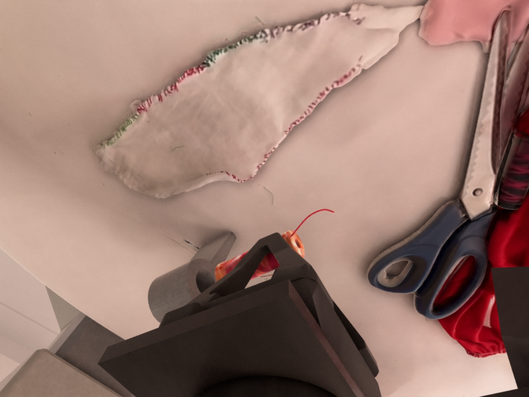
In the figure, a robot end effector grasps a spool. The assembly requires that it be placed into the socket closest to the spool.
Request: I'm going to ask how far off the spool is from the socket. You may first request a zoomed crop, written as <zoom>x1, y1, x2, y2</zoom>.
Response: <zoom>160, 190, 310, 340</zoom>
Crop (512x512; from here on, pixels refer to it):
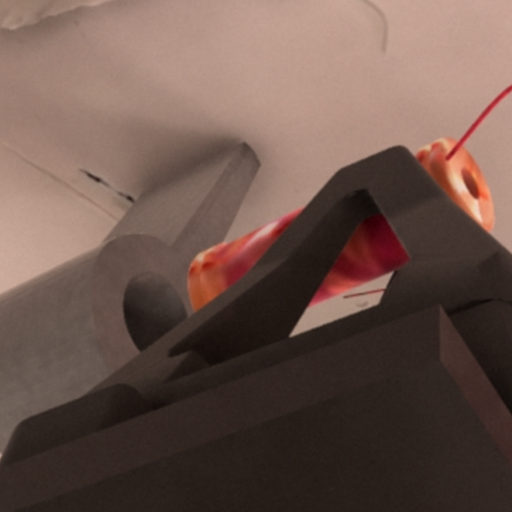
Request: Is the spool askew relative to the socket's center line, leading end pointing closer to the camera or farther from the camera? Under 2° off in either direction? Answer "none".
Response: none
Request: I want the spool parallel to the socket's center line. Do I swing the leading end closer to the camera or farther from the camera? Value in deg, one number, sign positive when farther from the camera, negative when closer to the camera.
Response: 0
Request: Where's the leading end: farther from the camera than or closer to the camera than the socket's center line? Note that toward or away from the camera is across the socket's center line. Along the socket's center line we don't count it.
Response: closer
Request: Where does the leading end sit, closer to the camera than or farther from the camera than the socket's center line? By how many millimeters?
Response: closer, 4 mm
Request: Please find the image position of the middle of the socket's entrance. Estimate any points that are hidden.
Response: (158, 319)
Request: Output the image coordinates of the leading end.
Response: (215, 298)
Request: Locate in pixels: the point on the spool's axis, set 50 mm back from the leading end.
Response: (425, 202)
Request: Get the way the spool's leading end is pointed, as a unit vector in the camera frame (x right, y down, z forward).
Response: [-0.82, 0.44, 0.36]
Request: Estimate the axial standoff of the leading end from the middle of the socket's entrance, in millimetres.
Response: 18 mm
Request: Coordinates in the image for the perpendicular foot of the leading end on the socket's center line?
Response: (224, 290)
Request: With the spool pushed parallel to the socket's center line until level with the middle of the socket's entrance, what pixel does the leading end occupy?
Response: (148, 327)
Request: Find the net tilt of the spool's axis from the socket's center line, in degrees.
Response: 1°
